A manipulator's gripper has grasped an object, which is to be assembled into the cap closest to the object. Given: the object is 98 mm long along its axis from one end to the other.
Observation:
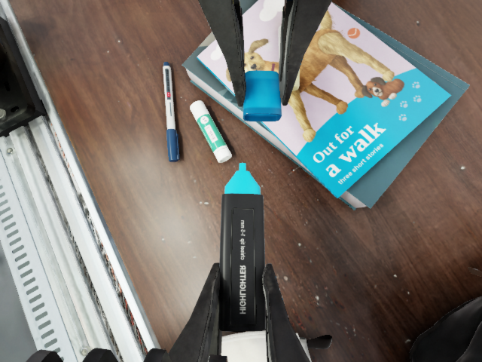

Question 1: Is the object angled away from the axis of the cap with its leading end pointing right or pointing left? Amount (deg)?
0°
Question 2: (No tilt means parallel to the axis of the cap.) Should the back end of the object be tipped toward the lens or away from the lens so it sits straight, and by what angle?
Away from the lens, 16°
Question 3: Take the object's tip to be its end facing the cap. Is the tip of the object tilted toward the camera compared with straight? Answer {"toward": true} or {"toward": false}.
{"toward": false}
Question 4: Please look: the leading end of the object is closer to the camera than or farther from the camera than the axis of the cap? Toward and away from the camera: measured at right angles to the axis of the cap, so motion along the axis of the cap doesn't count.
farther
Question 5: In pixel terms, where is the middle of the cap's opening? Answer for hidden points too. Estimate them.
(262, 117)
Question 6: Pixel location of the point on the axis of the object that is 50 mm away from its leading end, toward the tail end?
(242, 235)
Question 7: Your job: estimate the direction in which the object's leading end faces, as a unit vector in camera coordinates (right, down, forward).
[0.01, -0.92, 0.40]
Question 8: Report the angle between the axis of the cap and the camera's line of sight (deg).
66°
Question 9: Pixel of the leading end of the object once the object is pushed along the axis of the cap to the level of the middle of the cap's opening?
(242, 119)
